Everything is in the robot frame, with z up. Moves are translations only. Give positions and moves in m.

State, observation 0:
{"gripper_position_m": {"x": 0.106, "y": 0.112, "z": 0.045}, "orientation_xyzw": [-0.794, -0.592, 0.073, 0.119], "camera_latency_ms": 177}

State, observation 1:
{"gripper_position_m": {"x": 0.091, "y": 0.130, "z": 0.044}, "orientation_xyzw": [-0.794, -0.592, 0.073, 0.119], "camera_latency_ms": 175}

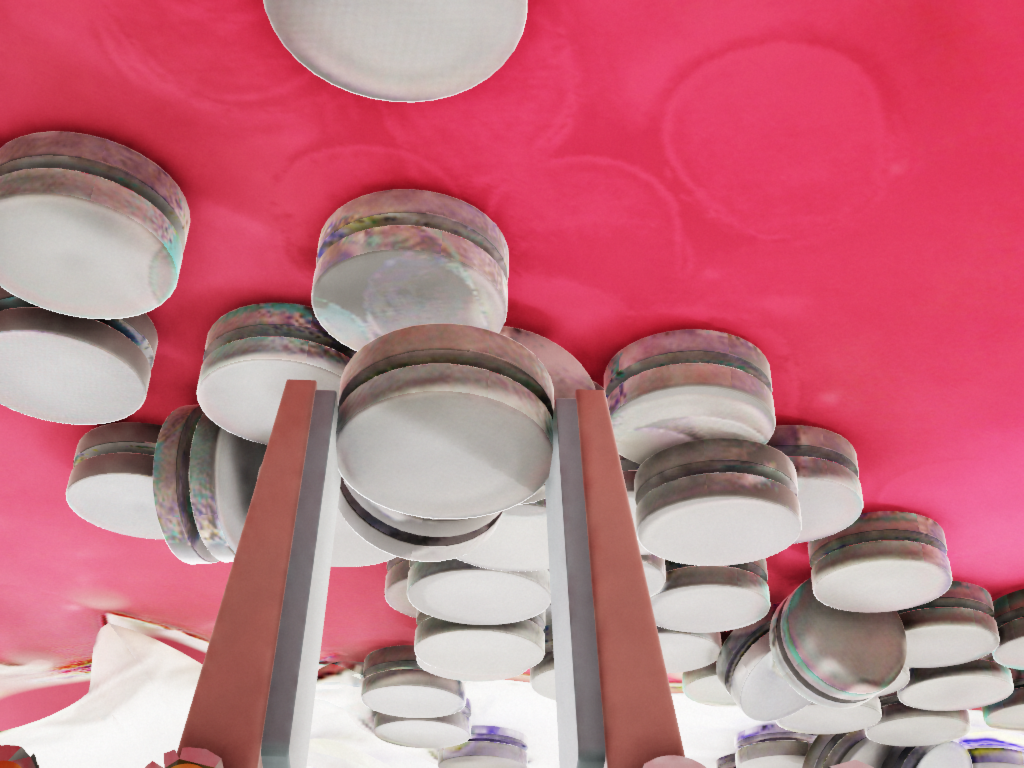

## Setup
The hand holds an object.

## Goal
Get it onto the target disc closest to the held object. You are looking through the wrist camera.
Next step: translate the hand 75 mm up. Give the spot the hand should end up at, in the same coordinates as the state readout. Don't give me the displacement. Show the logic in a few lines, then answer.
Now at {"x": 0.091, "y": 0.130, "z": 0.044}
Move by {"x": 0.000, "y": 0.000, "z": 0.075}
x: 0.091 + 0.000 = 0.091
y: 0.130 + 0.000 = 0.130
z: 0.044 + 0.075 = 0.119
Answer: {"x": 0.091, "y": 0.130, "z": 0.119}
